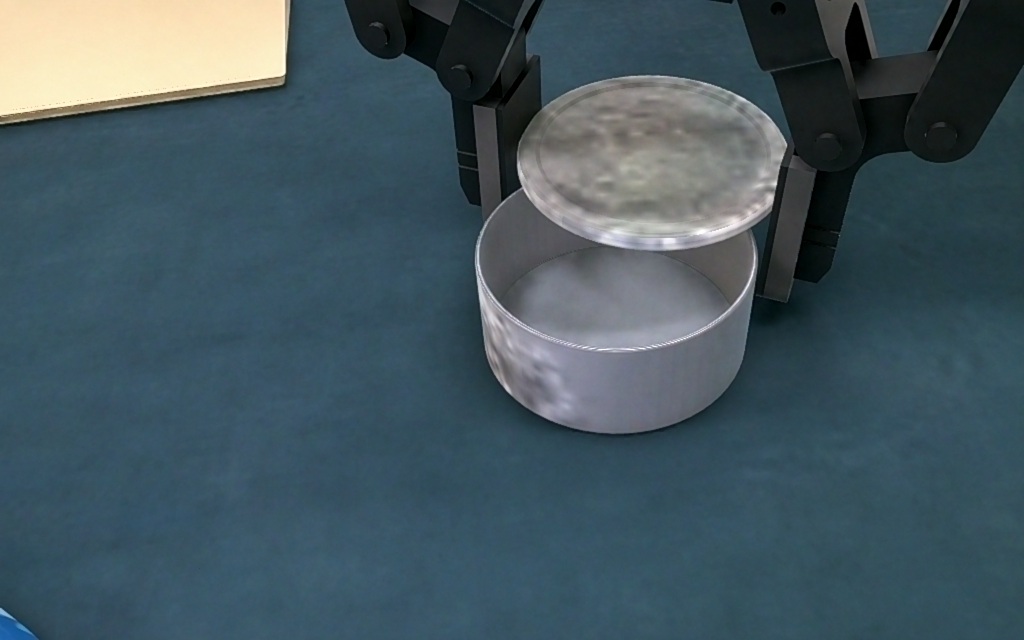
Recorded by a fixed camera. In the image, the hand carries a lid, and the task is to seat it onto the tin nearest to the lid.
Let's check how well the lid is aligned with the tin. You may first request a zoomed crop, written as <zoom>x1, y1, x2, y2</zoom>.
<zoom>340, 0, 890, 550</zoom>
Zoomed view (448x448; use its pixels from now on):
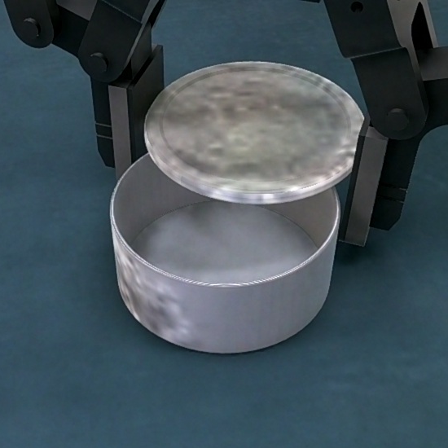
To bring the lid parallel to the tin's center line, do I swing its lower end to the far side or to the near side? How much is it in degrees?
near side, 1°
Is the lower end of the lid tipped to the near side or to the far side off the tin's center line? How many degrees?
far side, 1°
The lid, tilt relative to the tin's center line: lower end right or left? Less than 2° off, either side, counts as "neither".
neither
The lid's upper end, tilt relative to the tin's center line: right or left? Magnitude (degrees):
right, 1°
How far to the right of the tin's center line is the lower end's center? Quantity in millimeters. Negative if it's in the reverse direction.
7.0
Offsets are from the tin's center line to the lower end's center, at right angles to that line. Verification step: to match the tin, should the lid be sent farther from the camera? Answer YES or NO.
NO
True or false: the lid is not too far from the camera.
False
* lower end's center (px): (253, 131)
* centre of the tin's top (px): (223, 201)
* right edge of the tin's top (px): (341, 204)
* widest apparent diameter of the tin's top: 229 px
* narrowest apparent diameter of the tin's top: 152 px
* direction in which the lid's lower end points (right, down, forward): [0.05, 0.69, 0.72]
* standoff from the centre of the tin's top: 3.1 mm
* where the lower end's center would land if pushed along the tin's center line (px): (253, 140)
